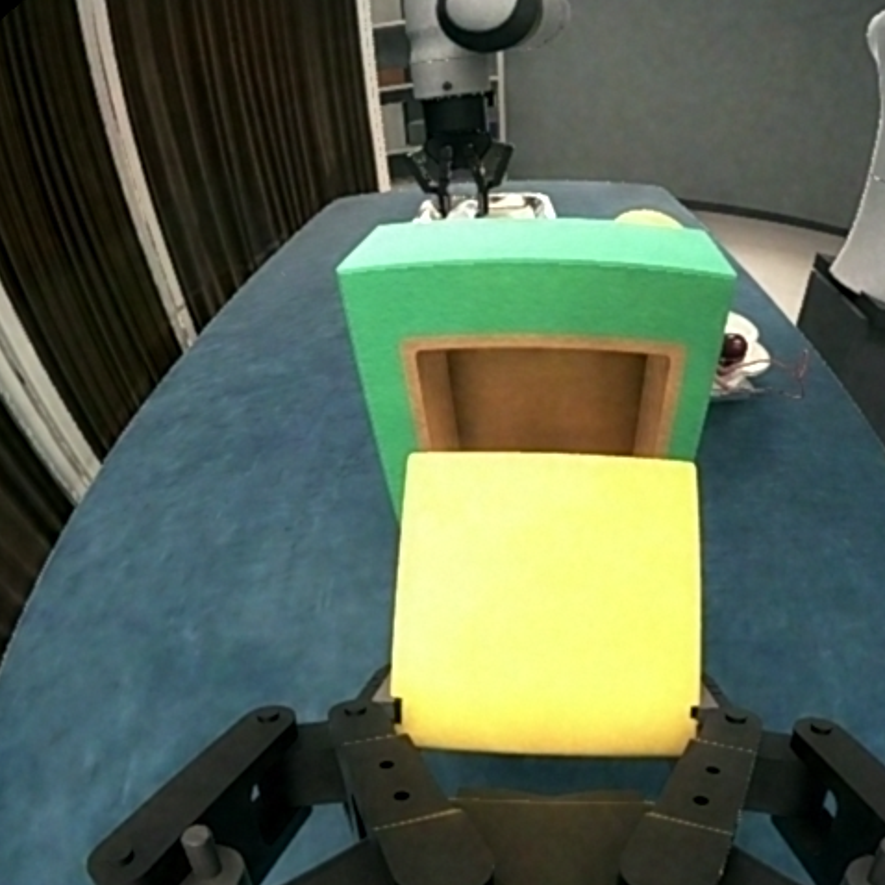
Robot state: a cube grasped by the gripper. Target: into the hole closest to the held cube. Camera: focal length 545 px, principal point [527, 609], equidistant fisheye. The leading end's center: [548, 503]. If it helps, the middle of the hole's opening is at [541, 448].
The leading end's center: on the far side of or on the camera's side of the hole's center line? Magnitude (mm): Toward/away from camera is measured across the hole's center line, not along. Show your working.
Leading end at [548, 503], hole at [541, 448]
Gap along the axis ≈ 18.8 mm
Pushed straight in, it lands at [550, 462]
Its miss has a component of 14.0 px away from the camera
Scale that way ≈ 2.39 px/mm
Offset = 14.0 / 2.39 = 5.9 mm
So: Far side, 5.9 mm

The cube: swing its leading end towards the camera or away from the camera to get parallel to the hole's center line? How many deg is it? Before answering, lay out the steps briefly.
If it were straight, the cube would be seen about 45° from end-on
It's seen about 70° from end-on
Its tail end leans 70 - 45 = 25° away from the camera, so its leading end points towards the camera
So: Away, 25 degrees

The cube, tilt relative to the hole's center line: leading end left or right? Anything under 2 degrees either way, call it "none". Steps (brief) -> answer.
Leading end at [548, 503]
50 mm back along its center line: [544, 672]
If it were straight, that would be at [541, 649]
The difference has a component of 4.8 px right
At about 3.82 px/mm, that's 4.8 / 3.82 = 1.3 mm
Its tail end leans asin(1.3 / 50) = 1° that way, so its leading end points left
So: none
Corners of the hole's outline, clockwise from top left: [414, 348], [672, 355], [638, 530], [444, 523]
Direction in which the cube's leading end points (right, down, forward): [0.03, -0.99, 0.16]
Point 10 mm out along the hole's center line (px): [540, 468]
